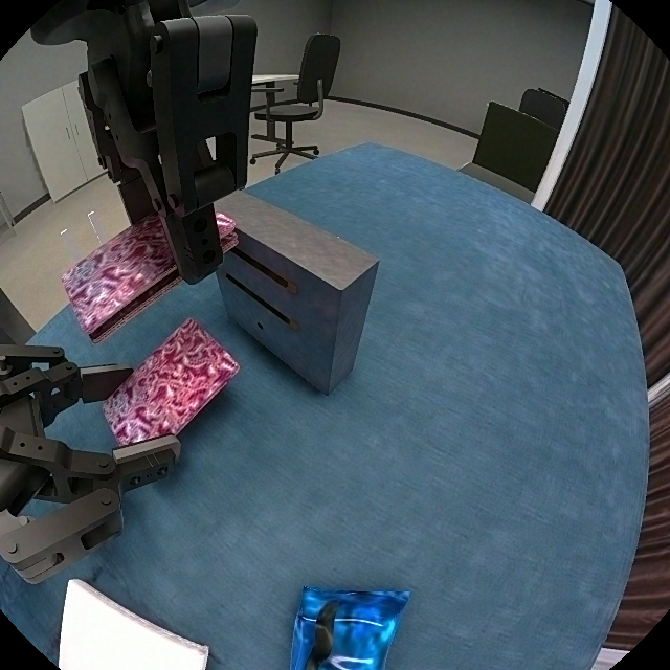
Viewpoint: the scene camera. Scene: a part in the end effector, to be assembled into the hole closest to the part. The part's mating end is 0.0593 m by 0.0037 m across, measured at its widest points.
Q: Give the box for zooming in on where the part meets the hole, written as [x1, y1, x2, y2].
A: [50, 190, 390, 530]
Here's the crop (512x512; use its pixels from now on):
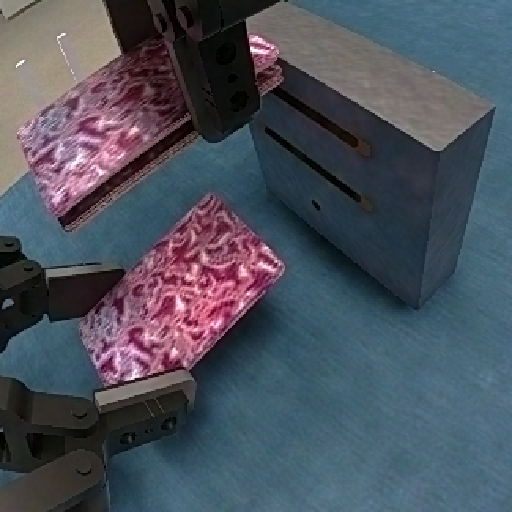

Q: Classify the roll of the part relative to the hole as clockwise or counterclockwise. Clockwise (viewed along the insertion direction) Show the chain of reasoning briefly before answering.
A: Across its leading end, its midline runs from [212, 189] to [288, 267]
Matched to the hole, that would run from [210, 186] to [290, 270]
So it's rolled about 5° counterclockwise
Final answer: Counterclockwise

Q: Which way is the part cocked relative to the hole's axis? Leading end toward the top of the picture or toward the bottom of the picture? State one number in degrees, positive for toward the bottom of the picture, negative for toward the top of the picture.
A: -4

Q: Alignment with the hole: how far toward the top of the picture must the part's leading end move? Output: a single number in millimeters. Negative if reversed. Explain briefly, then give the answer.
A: Leading end at [245, 225], hole at [307, 161]
Gap along the axis ≈ 34.2 mm
Pushed straight in, it lands at [309, 176]
Its miss has a component of 13.1 px toward the bottom of the picture
Scale that way ≈ 2.42 px/mm
Offset = 13.1 / 2.42 = 5.4 mm
Final answer: +5.4

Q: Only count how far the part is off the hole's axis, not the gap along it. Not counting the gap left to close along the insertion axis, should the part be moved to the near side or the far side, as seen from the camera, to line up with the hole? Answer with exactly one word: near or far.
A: near

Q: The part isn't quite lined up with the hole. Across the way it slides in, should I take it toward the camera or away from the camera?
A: toward

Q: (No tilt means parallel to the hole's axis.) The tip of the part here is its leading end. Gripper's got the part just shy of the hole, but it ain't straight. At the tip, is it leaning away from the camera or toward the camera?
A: Toward
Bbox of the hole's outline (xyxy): [264, 126, 361, 202]
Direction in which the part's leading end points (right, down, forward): [0.66, -0.67, 0.35]
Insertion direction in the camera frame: [0.63, -0.59, 0.50]
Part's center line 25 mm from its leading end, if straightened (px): [197, 264]
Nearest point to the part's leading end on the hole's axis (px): [241, 211]
